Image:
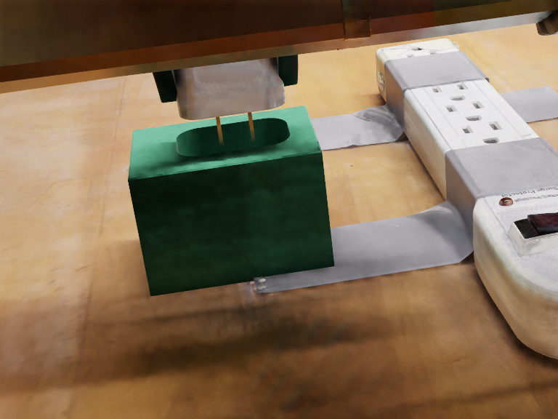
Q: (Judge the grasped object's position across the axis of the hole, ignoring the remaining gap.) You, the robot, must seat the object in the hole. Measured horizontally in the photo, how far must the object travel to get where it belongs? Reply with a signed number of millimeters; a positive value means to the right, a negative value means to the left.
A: -1.7 mm

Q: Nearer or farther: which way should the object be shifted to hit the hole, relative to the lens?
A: Farther

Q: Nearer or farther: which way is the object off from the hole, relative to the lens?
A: Nearer

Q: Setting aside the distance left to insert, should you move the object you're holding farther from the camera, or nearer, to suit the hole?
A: Farther
